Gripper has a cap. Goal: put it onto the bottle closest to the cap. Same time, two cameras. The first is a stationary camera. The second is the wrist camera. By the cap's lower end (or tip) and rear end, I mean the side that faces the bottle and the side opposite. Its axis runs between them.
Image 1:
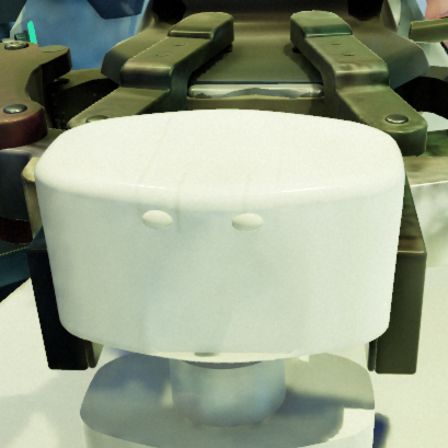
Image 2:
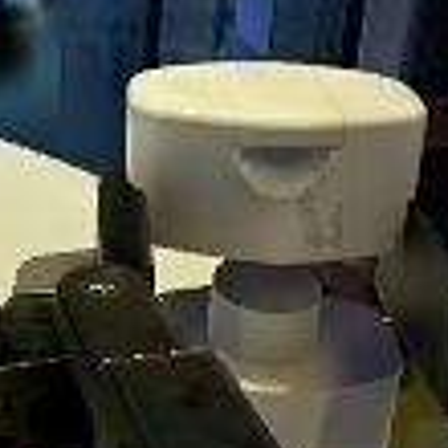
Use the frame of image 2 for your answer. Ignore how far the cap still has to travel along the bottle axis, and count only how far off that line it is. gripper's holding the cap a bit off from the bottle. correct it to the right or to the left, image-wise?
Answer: to the right
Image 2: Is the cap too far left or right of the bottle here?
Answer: left
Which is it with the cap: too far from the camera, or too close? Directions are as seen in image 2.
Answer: Too far from the camera, 4.1 mm.
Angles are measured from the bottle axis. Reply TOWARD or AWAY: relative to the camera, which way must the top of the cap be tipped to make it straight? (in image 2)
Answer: TOWARD
